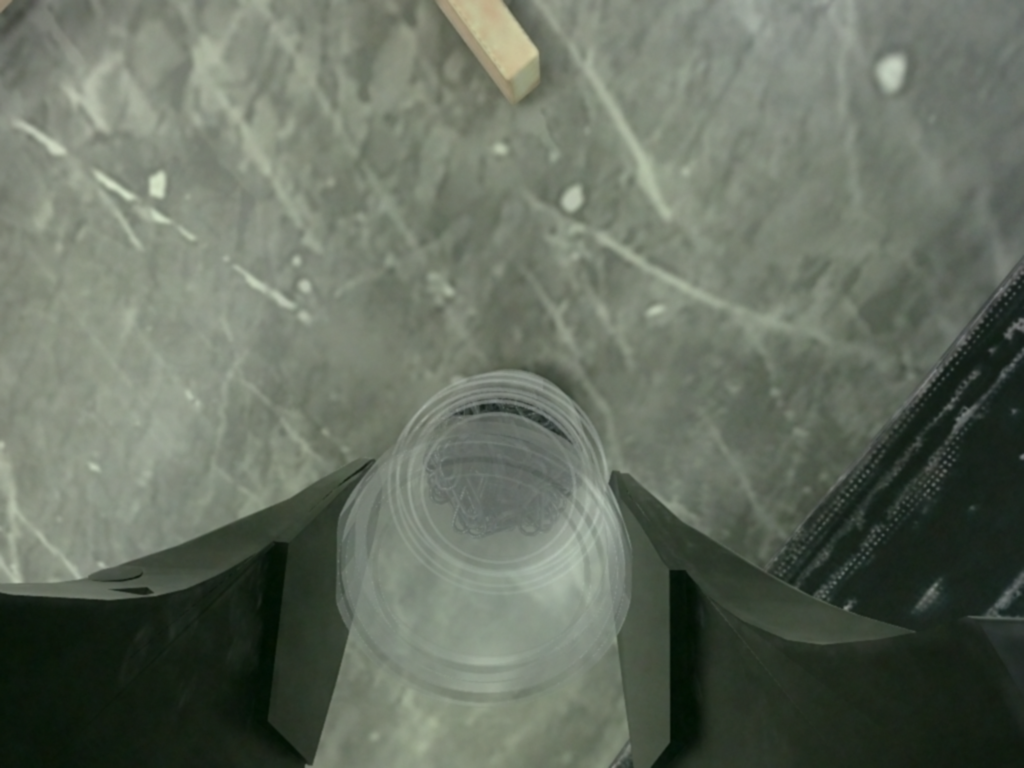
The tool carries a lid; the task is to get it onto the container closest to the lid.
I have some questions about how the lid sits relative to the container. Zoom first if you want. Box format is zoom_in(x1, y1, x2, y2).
zoom_in(330, 358, 740, 768)
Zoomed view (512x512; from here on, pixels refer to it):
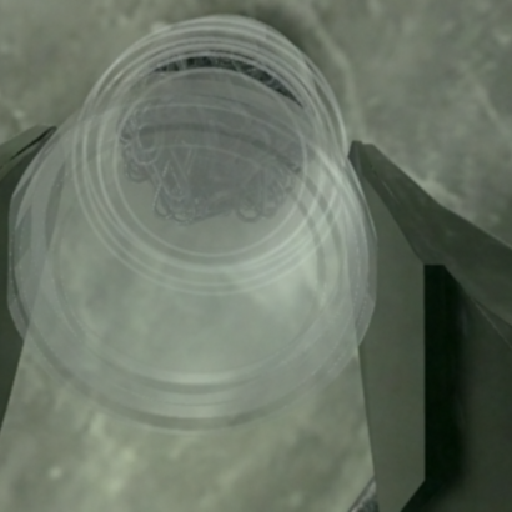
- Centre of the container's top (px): (209, 165)
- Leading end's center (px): (194, 237)
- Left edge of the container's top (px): (97, 139)
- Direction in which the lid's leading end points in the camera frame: [0.04, -0.21, 0.98]
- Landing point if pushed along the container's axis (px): (208, 174)
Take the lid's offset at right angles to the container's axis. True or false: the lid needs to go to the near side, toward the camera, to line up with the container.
True
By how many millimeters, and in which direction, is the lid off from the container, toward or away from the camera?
2.1 mm away from the camera
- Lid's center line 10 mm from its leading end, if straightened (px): (188, 263)
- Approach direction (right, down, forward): [0.05, -0.14, 0.99]
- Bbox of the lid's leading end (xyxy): [23, 70, 368, 389]
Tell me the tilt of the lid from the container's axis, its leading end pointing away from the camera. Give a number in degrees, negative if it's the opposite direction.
-4
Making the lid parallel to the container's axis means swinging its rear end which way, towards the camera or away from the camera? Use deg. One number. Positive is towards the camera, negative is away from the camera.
4
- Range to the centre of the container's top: 16.1 cm
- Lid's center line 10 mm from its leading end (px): (188, 267)
